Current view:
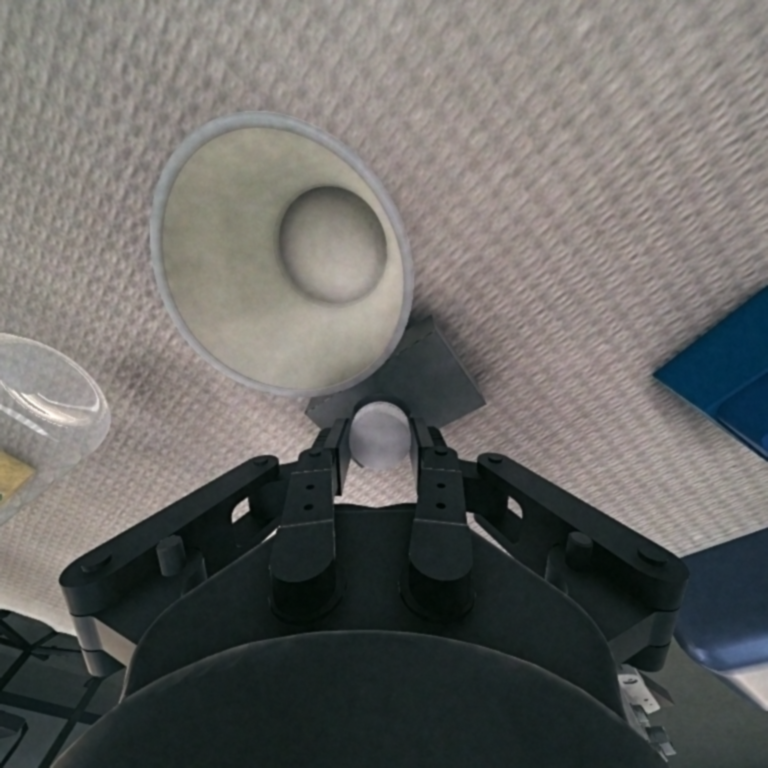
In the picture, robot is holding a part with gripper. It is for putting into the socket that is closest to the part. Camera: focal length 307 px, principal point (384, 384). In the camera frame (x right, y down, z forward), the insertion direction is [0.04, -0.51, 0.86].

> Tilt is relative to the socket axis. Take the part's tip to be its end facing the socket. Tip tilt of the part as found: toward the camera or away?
As found, the tip is tilted 19° away from the camera.

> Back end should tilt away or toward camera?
away

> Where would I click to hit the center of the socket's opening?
(381, 419)

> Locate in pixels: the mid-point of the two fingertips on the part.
(380, 440)

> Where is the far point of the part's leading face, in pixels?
(378, 456)

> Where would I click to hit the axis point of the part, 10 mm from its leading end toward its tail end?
(380, 436)

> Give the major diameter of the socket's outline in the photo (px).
61 px

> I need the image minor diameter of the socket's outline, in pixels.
48 px

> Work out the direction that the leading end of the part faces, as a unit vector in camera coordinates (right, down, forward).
[0.01, -0.21, 0.98]

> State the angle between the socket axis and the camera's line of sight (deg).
37 degrees

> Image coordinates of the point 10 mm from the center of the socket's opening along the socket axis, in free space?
(380, 430)

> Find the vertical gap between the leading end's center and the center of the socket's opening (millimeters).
9 mm

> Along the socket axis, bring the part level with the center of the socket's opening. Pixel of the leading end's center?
(381, 419)

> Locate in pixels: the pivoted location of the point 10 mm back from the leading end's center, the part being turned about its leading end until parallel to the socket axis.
(379, 441)
